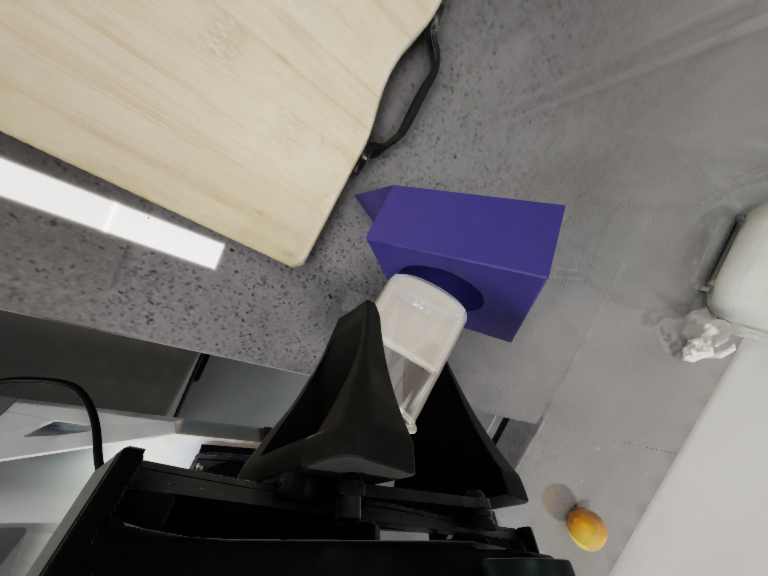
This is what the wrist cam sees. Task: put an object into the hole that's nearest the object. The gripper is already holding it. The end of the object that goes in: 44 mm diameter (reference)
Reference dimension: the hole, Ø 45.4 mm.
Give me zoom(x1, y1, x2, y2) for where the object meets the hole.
zoom(370, 240, 570, 440)
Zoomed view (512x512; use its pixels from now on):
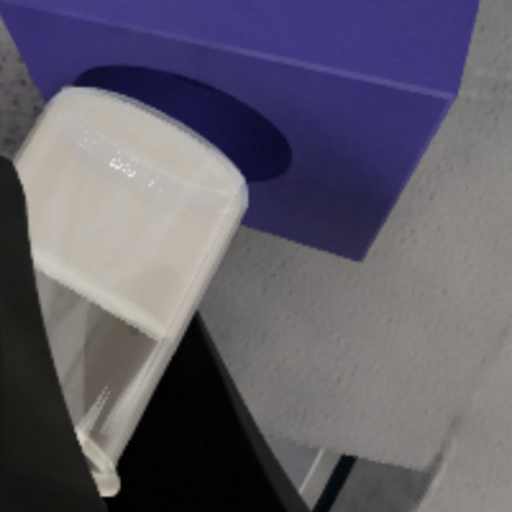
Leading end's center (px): (155, 136)
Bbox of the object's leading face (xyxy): [68, 80, 249, 187]
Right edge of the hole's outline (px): (287, 171)
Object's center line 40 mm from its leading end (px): (55, 315)
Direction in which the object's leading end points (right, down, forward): [0.50, -0.84, 0.19]
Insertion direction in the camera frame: [0.40, -0.86, 0.33]
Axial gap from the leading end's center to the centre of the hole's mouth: 3 mm
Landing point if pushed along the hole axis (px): (159, 124)
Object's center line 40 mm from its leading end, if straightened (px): (79, 326)
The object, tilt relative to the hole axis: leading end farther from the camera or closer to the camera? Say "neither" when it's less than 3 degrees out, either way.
Closer
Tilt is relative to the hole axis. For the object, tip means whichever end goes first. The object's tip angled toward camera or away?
toward
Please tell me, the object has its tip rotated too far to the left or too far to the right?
Too far to the right.
